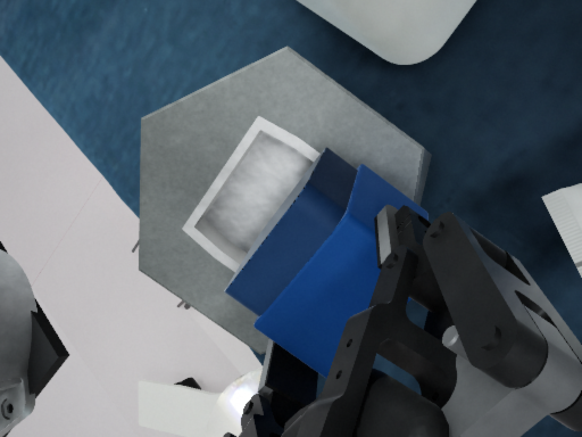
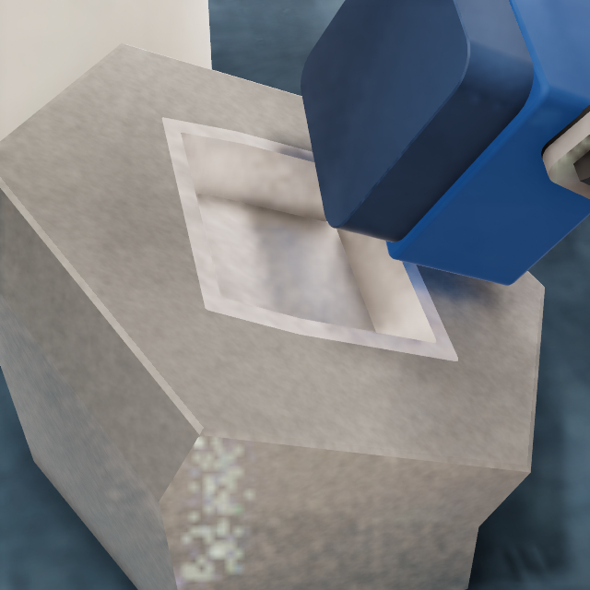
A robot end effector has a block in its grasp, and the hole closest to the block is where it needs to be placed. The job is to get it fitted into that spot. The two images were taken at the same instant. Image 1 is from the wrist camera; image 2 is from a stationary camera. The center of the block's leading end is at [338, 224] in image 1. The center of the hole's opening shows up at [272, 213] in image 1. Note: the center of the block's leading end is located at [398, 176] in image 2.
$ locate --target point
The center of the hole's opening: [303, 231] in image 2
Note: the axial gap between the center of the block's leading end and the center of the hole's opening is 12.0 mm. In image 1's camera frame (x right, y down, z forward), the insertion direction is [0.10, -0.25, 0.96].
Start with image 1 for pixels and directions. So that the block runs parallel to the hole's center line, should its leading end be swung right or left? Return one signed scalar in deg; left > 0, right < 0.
3
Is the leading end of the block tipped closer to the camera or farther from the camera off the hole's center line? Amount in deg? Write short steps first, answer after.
Leading end at [338, 224]
50 mm back along its center line: [323, 275]
If it were straight, that would be at [336, 258]
The difference has a component of 21.4 px farther from the camera
At about 2.39 px/mm, that's 21.4 / 2.39 = 9.0 mm
Its rear end leans asin(9.0 / 50) = 10° that way, so its leading end points closer to the camera
Answer: 10° closer
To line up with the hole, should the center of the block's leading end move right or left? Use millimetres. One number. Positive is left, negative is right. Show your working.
Leading end at [338, 224], hole at [272, 213]
Gap along the axis ≈ 12.0 mm
Pushed straight in, it lands at [339, 218]
Its miss has a component of 65.0 px right
Scale that way ≈ 1.96 px/mm
Offset = 65.0 / 1.96 = 33.2 mm
Answer: 33.2
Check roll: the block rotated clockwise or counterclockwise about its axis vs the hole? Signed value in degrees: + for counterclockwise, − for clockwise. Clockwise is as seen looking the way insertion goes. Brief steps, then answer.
Across its leading end, its midline runs from [292, 190] to [384, 258]
Matched to the hole, that would run from [291, 191] to [384, 258]
So it's rolled about 0°
Answer: 0
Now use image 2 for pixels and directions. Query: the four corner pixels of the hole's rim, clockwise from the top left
[179, 126], [364, 175], [437, 343], [223, 304]
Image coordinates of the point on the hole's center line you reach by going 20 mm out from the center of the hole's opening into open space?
[339, 171]
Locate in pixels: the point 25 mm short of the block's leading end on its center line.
[451, 115]
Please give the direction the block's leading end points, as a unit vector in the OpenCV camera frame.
[-0.47, 0.55, 0.69]
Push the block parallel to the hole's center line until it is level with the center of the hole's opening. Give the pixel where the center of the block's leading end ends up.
[378, 209]
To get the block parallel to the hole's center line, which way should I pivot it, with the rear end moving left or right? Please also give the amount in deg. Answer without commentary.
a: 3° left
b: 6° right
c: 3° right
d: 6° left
d
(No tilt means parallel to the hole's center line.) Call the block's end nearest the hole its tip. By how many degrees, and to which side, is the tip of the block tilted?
6° to the left
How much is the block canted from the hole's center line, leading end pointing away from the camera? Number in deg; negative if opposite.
9
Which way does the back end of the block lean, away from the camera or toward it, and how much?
Toward the camera, 9 degrees.
